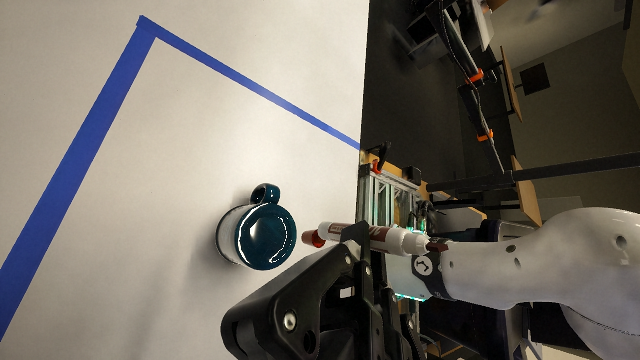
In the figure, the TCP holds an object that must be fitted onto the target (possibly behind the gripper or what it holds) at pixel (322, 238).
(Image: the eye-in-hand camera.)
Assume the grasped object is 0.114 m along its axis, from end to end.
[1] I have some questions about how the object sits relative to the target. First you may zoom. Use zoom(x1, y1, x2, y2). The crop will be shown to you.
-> zoom(280, 180, 380, 280)
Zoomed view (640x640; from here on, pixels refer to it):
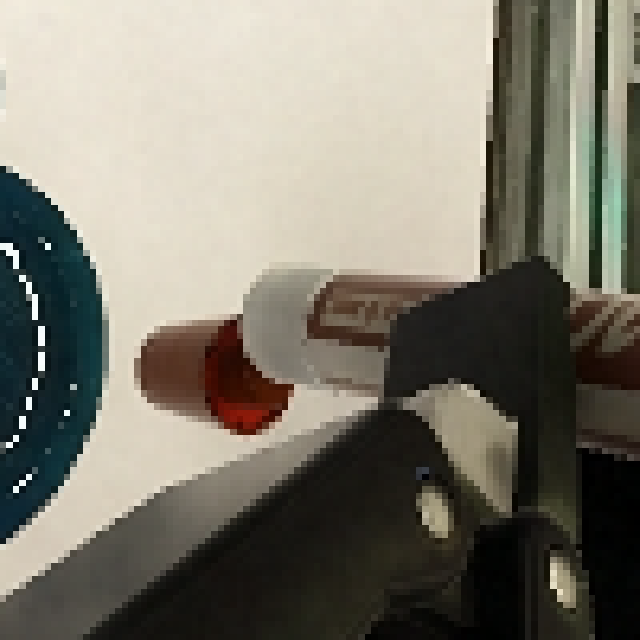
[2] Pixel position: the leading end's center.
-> (288, 321)
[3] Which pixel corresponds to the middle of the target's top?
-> (272, 375)
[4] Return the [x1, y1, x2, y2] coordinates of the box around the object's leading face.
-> [239, 262, 335, 381]
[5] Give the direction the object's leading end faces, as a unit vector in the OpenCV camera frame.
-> [-0.54, 0.12, 0.83]
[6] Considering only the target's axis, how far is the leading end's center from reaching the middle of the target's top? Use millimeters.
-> 3 mm
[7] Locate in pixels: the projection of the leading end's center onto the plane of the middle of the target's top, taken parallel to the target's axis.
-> (275, 321)
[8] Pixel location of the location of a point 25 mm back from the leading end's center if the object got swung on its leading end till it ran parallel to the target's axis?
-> (402, 324)
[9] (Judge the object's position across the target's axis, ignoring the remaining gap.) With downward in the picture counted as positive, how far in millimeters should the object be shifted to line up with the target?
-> +8 mm
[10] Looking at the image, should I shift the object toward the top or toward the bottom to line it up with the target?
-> Shift it toward the bottom of the image.
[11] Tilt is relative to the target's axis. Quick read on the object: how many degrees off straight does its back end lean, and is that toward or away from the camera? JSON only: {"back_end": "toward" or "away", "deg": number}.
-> {"back_end": "toward", "deg": 5}
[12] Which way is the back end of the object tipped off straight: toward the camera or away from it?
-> The back end is tipped toward the camera.
